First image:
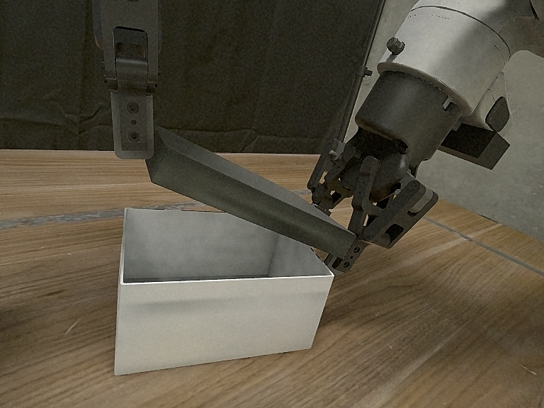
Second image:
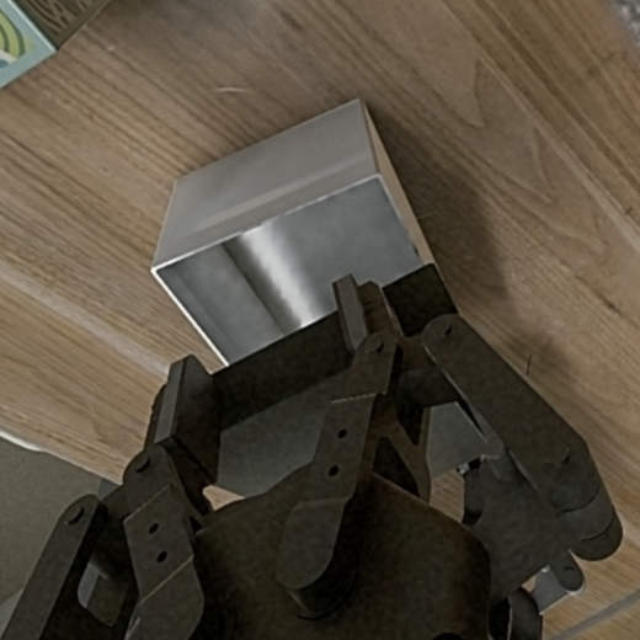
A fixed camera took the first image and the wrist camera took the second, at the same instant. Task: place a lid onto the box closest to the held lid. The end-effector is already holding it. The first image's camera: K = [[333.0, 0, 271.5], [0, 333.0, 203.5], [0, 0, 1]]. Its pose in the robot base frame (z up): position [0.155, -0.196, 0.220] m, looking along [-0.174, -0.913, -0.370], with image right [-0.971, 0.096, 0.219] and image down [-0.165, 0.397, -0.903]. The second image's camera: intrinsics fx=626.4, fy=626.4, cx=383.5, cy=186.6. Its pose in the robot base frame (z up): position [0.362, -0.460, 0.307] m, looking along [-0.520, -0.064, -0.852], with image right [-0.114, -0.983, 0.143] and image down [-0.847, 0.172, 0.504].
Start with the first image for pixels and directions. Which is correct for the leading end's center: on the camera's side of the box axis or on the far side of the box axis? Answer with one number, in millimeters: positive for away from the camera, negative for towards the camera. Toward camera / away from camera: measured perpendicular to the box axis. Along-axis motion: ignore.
+8.3
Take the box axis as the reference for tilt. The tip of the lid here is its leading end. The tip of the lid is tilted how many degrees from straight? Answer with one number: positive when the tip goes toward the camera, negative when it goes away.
+12°
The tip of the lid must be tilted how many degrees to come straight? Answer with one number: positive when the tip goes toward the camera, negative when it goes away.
-12°
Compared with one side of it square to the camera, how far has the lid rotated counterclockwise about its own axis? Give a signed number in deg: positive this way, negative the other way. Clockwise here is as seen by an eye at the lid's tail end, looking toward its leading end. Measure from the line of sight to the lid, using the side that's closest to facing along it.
+25
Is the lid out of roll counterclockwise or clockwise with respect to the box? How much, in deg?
Counterclockwise, 1°
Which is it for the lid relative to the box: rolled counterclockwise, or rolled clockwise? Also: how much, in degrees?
Counterclockwise, 1°
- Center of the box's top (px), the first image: [224, 240]
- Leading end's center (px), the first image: [239, 200]
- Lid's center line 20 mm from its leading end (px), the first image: [250, 179]
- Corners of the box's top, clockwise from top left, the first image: [124, 207], [284, 214], [335, 276], [119, 285]
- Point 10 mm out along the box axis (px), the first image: [226, 229]
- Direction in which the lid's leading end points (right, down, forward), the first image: [-0.47, 0.87, 0.13]
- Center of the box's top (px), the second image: [338, 340]
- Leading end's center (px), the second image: [363, 400]
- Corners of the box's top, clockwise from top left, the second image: [148, 269], [382, 170], [487, 395], [306, 466]
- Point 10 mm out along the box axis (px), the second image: [340, 355]
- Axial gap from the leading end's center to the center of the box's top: 34.4 mm
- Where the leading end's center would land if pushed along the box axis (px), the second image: [355, 345]
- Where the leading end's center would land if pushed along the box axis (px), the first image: [232, 236]
